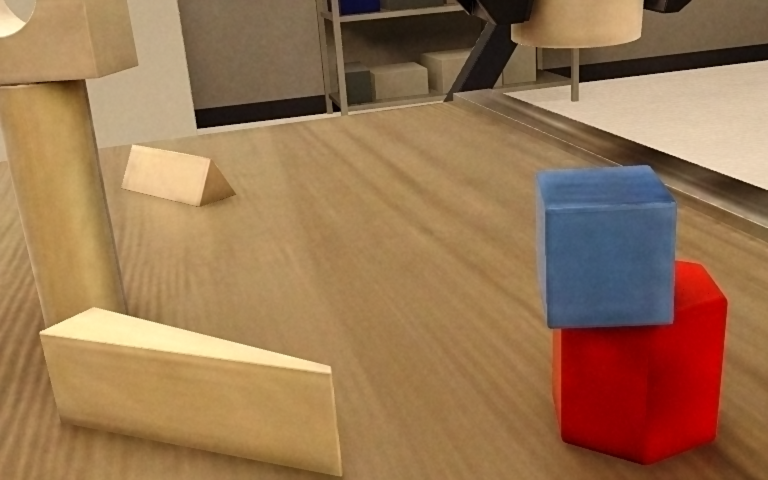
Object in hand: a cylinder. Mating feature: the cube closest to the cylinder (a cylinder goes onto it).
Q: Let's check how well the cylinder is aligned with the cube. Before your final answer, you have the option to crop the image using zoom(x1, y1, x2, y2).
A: zoom(450, 10, 730, 290)
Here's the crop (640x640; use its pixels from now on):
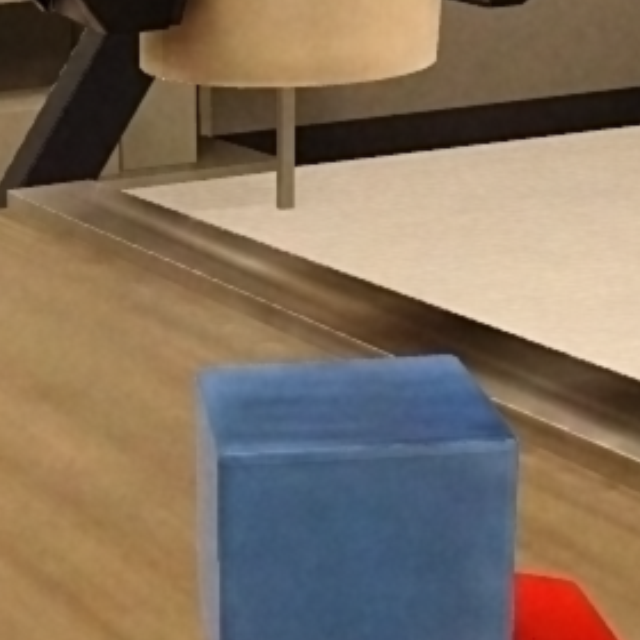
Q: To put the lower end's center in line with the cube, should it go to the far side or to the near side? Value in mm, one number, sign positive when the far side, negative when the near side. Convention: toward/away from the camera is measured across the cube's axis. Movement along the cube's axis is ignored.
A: -11.4
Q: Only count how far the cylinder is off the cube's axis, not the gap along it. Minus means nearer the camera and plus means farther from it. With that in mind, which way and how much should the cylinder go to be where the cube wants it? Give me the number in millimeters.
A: -11.4 mm
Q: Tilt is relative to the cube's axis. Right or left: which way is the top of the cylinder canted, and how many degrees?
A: Right, 2 degrees
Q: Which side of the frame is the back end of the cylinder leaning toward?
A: Right
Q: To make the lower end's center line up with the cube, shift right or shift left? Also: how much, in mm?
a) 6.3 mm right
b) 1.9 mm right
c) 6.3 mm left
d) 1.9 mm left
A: a
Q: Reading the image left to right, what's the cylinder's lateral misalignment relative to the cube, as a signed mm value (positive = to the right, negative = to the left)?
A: -6.3 mm
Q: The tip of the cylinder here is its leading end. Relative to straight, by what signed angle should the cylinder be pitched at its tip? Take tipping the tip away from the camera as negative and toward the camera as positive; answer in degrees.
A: +2°
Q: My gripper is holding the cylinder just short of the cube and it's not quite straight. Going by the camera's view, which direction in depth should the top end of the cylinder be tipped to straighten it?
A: Away from the camera
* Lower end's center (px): (284, 62)
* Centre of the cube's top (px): (346, 398)
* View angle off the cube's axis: 73°
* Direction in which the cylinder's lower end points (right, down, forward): [0.06, 0.92, 0.38]
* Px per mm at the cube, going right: 10.4
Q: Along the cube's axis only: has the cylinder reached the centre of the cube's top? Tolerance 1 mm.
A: No
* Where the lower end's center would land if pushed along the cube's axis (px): (283, 367)
